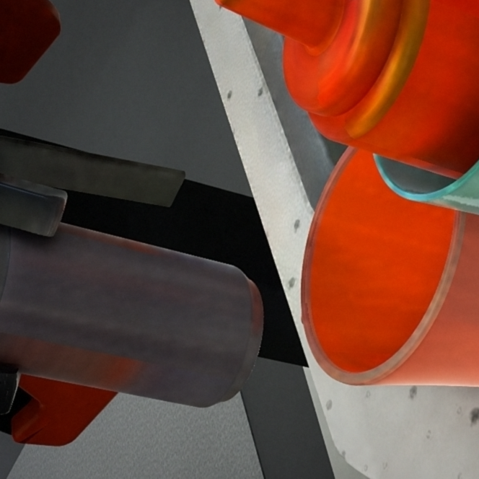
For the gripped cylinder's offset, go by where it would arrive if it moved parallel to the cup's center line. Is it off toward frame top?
No
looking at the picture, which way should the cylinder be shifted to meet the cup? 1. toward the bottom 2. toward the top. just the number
2
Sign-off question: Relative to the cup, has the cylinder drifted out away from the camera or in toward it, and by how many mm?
In toward the camera, 5.8 mm
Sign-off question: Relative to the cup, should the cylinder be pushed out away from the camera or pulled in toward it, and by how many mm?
Out away from the camera, 5.8 mm
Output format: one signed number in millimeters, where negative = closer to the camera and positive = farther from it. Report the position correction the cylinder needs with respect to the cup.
5.8
